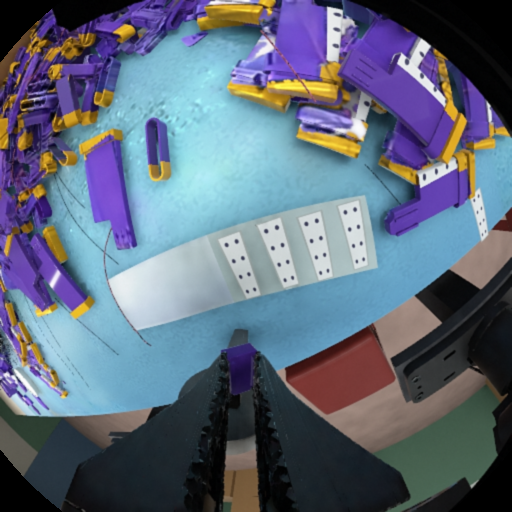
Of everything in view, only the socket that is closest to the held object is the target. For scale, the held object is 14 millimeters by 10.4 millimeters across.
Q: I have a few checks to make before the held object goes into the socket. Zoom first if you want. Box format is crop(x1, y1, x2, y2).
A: crop(180, 320, 290, 430)
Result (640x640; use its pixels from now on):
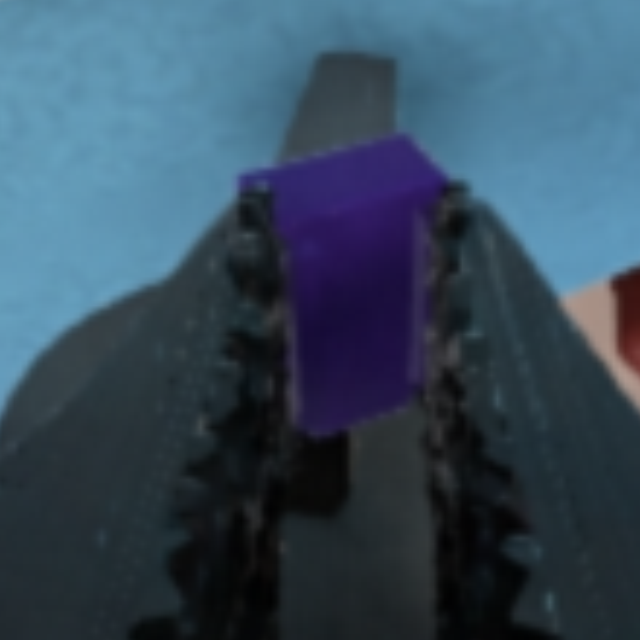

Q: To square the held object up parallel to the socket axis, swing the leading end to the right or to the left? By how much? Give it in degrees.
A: 1° right

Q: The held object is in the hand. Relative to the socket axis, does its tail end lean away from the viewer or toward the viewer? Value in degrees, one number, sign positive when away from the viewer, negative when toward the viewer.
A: 5

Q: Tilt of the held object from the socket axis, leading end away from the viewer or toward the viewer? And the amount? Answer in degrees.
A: 5° toward

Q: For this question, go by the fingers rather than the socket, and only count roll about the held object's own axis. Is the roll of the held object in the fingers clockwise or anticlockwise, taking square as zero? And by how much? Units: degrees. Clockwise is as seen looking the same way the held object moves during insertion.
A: 27° anticlockwise

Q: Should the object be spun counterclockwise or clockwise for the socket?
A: Clockwise

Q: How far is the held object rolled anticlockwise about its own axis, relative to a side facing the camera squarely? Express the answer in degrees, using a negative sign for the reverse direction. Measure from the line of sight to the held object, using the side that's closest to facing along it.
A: 25

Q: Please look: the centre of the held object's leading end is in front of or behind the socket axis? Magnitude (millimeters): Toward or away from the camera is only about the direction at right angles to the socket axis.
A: 2.9 mm in front

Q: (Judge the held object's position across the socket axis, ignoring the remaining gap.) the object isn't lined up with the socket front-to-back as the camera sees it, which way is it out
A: forward, toward the camera
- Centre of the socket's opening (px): (269, 459)
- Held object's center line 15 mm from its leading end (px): (342, 267)
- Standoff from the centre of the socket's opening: 12.7 mm
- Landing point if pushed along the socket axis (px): (345, 482)
